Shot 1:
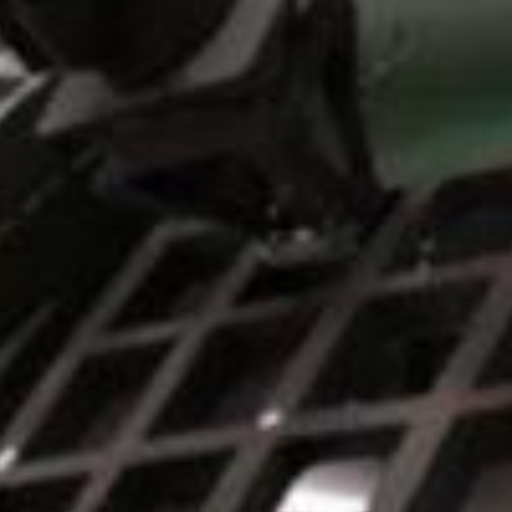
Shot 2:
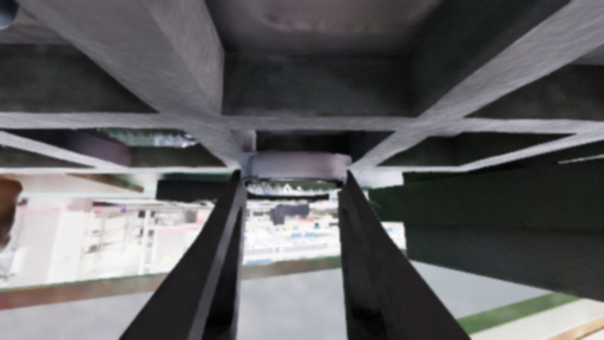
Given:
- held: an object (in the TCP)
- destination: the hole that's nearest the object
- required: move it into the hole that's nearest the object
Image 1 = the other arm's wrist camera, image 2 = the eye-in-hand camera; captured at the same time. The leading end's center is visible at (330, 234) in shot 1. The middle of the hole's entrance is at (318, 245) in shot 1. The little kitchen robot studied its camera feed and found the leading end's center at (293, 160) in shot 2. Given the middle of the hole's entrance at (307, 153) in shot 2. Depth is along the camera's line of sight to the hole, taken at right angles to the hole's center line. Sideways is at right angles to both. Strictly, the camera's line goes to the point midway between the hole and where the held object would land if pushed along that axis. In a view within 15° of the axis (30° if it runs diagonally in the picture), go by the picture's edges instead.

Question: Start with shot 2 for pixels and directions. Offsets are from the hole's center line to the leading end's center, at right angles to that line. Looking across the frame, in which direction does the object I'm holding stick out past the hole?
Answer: To the left.

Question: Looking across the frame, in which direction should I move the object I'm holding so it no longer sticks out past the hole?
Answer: To the right.

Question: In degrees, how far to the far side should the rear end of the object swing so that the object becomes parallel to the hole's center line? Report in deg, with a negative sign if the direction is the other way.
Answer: 4

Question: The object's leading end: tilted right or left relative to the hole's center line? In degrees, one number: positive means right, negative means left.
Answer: 0

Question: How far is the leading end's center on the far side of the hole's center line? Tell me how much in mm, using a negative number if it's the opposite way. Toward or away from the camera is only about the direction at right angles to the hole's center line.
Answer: 0.3

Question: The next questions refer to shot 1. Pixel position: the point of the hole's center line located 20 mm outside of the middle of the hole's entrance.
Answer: (296, 201)

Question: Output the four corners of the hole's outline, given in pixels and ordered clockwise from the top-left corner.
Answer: (295, 211), (412, 184), (345, 284), (225, 310)

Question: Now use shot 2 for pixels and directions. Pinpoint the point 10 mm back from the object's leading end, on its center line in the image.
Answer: (293, 180)

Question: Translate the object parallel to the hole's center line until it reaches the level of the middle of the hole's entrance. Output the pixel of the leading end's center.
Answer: (292, 154)

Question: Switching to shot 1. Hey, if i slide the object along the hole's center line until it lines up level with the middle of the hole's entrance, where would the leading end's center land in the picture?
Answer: (333, 241)

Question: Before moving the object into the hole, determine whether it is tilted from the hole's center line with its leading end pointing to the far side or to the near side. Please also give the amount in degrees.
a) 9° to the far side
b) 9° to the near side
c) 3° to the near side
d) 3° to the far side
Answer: d
